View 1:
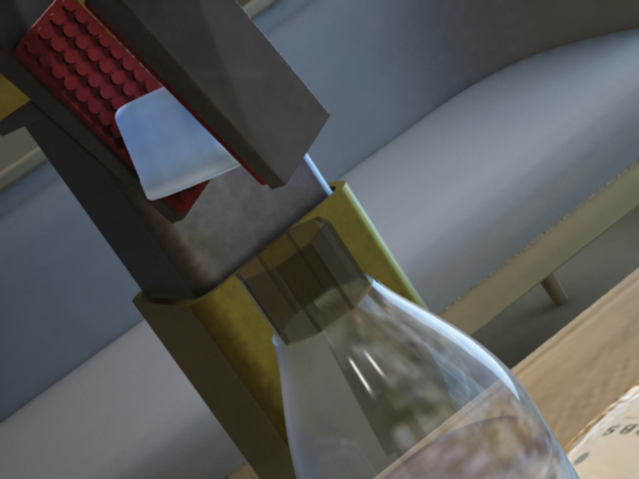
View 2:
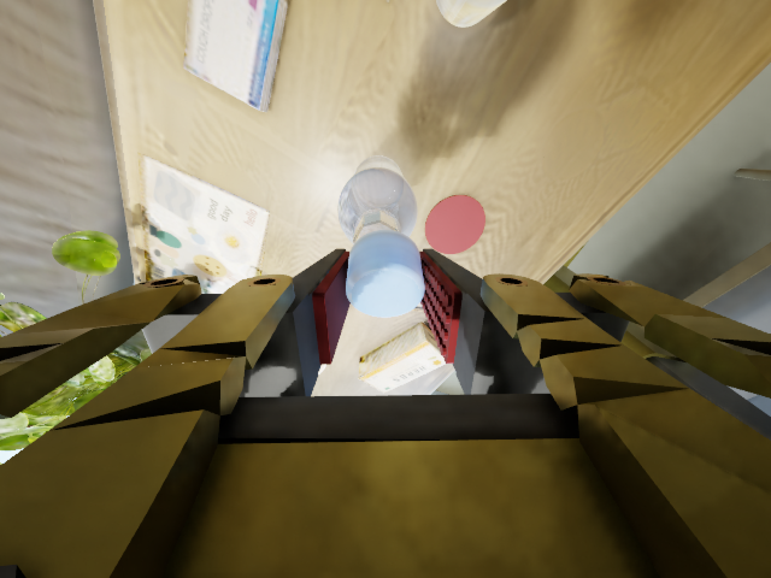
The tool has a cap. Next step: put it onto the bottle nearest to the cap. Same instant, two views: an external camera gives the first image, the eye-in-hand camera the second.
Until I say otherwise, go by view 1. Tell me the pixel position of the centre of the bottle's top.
(281, 248)
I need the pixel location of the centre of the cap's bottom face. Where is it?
(212, 176)
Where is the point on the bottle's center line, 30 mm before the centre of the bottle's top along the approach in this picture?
(210, 142)
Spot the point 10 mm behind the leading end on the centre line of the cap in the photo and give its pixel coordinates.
(195, 136)
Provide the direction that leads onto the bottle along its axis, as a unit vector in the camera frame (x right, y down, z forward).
[0.53, 0.81, 0.25]
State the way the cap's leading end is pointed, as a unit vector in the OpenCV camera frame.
[0.38, 0.92, 0.11]
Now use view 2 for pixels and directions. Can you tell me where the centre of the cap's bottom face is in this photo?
(384, 259)
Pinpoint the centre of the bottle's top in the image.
(377, 244)
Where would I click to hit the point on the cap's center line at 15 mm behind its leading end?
(385, 282)
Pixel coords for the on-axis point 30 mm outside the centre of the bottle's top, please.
(376, 270)
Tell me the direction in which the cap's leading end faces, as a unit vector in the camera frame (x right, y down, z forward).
[-0.02, -0.73, 0.68]
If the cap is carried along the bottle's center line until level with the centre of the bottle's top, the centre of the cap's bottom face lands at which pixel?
(383, 240)
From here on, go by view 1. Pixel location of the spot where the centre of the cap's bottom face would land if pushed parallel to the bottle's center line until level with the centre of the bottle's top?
(266, 256)
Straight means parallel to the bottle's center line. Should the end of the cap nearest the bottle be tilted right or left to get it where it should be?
right
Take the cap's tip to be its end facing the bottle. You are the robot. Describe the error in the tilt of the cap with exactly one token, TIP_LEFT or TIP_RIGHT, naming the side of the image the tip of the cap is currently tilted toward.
TIP_LEFT
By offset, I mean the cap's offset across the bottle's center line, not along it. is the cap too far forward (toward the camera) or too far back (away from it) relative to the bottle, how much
too far back, 2 mm
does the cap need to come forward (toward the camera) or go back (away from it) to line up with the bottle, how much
forward, 2 mm
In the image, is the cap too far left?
Yes
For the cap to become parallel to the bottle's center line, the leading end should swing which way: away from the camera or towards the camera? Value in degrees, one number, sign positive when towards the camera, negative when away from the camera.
-7.9
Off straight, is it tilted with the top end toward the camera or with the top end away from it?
Top away
